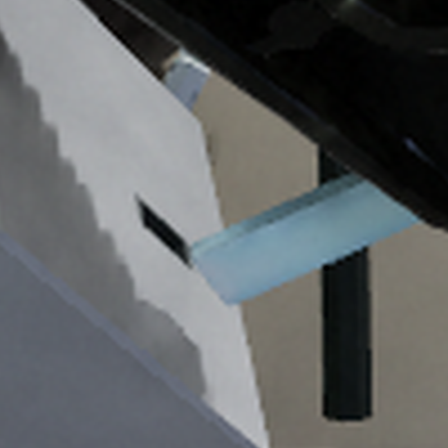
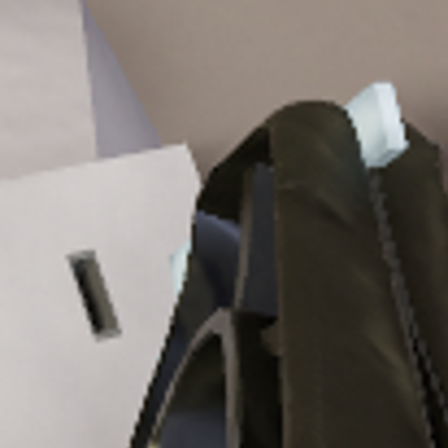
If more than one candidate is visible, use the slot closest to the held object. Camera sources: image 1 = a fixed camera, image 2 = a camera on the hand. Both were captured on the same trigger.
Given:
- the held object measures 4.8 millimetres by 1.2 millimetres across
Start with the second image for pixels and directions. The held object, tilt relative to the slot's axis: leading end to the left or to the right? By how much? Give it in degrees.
0°
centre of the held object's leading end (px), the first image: (206, 277)
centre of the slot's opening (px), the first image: (164, 233)
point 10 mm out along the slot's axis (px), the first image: (315, 165)
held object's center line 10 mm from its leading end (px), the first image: (363, 208)
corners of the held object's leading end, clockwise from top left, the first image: (184, 245), (225, 293), (227, 308), (186, 261)
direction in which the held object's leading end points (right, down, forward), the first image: [-0.84, 0.40, 0.36]
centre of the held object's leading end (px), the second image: (180, 288)
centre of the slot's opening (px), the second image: (94, 294)
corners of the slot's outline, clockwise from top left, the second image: (70, 261), (93, 256), (118, 328), (94, 333)
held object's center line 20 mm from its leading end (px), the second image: (304, 184)
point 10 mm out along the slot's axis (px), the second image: (147, 245)
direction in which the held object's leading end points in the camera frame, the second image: [-0.40, 0.33, 0.85]
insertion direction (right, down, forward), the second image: [-0.40, 0.34, 0.85]
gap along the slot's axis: 2.7 mm
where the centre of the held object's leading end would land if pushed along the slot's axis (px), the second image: (166, 300)
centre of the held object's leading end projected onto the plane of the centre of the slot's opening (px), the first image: (165, 295)
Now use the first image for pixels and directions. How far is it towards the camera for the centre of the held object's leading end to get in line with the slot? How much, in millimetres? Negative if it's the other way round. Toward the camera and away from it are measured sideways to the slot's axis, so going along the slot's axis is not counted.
-4.4
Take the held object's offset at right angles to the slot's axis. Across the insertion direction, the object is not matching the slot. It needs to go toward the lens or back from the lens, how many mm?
Back from the lens, 4.4 mm.
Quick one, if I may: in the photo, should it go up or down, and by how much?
Up, 3.3 mm
